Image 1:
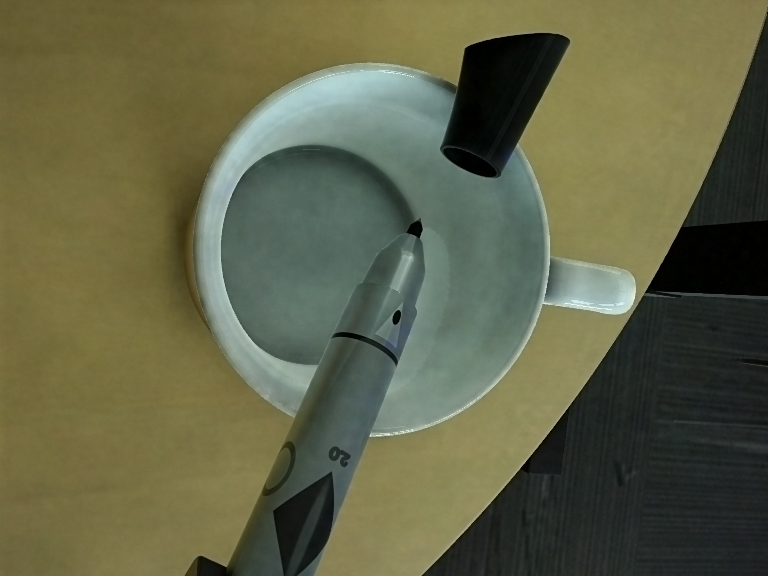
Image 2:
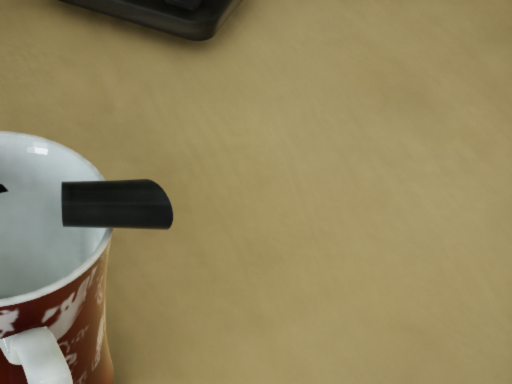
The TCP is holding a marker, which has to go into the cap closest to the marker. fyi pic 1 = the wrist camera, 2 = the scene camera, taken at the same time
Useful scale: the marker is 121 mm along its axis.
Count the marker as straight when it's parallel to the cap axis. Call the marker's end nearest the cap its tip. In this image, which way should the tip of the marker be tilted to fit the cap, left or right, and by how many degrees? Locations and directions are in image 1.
Right, 3 degrees
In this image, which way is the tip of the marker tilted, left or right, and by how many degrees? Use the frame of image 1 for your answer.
Left, 3 degrees
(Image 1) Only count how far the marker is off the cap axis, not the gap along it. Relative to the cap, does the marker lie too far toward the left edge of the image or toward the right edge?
It lies too far toward the left edge.
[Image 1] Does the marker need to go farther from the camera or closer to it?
Farther from the camera, by 3.3 mm.
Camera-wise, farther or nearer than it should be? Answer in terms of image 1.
Nearer
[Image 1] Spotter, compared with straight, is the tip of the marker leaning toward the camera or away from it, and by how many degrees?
Away from the camera, 22°
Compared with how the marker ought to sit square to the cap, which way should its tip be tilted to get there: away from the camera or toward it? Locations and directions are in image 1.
Toward it
